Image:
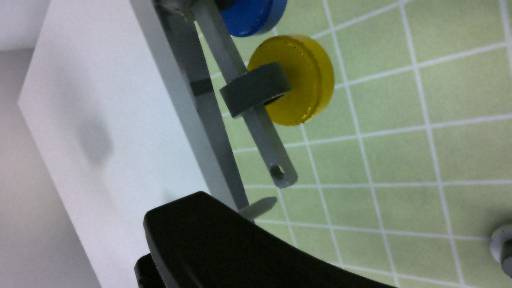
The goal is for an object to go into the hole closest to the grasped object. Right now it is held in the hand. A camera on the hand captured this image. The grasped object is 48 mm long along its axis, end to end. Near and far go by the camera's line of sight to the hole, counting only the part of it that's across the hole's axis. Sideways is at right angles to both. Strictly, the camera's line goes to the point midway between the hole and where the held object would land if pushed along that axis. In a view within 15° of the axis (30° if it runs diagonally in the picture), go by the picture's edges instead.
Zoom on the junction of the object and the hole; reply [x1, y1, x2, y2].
[240, 110, 380, 250]
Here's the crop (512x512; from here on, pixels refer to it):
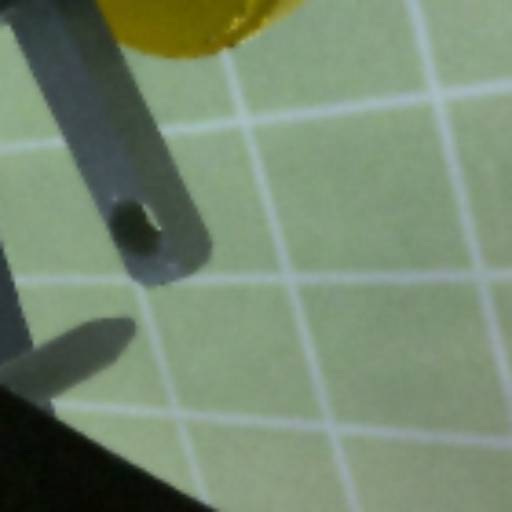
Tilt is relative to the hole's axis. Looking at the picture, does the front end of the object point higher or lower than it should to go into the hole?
lower
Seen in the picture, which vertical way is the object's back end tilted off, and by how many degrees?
Up, 6°
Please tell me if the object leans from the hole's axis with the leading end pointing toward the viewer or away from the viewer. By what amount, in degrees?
toward, 2°
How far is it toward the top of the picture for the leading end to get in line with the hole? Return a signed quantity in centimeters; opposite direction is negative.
0.88
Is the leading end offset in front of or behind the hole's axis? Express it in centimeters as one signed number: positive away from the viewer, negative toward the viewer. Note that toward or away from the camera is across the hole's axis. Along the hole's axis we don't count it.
-0.50
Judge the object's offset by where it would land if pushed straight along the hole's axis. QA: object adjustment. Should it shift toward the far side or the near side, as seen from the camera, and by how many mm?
Far side, 5.0 mm
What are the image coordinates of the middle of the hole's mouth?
(134, 227)
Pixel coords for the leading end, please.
(131, 325)
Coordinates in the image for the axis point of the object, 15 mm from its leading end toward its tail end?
(31, 379)
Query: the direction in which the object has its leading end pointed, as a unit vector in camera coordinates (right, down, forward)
[0.70, -0.25, 0.66]
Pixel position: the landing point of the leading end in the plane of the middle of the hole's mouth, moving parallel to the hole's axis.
(202, 272)
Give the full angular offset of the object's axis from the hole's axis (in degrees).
6°
